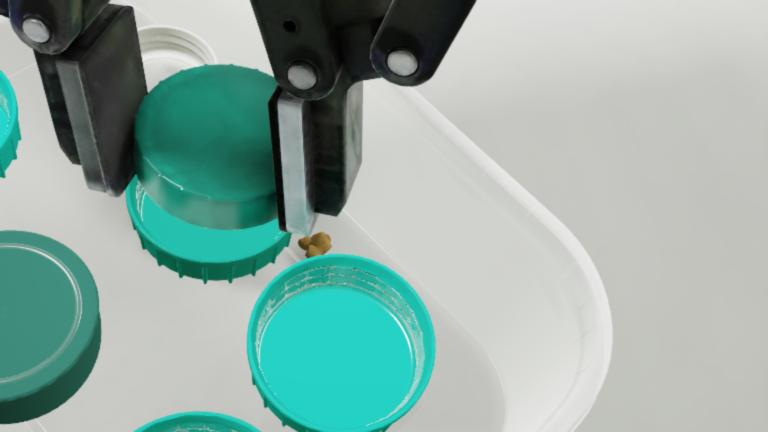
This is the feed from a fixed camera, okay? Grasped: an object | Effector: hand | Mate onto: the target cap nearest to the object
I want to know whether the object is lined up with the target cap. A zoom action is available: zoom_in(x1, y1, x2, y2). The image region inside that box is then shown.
zoom_in(10, 0, 410, 400)
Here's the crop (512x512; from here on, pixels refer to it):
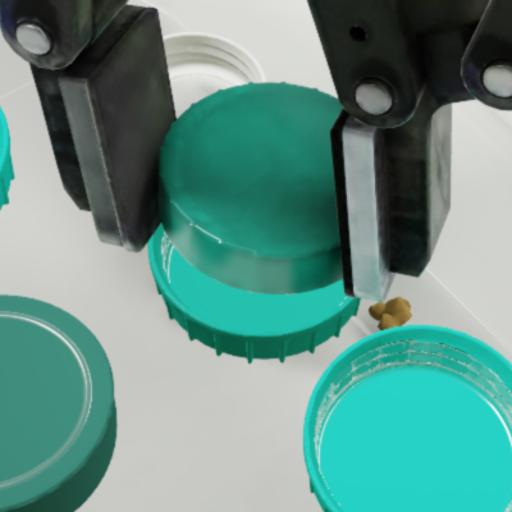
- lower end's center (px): x=276, y=201
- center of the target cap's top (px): x=264, y=239
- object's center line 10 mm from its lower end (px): x=279, y=164
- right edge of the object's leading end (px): x=390, y=208
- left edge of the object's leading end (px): x=157, y=194
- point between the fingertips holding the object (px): x=265, y=238
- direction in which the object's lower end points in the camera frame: [-0.19, 0.59, 0.79]
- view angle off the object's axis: 40 degrees
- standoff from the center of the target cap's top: 3 mm
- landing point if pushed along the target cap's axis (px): x=275, y=212
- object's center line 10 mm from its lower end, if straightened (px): x=277, y=168
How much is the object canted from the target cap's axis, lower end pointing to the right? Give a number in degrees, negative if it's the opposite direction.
-1
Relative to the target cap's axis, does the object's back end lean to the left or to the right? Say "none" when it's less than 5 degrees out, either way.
none
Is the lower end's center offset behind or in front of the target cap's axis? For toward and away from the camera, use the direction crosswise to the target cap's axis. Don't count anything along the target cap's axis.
behind
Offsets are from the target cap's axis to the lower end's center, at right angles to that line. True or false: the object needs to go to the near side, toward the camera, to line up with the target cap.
True
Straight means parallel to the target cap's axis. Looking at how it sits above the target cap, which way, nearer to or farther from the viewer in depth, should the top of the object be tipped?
Toward the viewer
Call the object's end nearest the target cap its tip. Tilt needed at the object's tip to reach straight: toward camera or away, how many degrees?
Away, 5°
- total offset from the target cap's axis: 6 mm
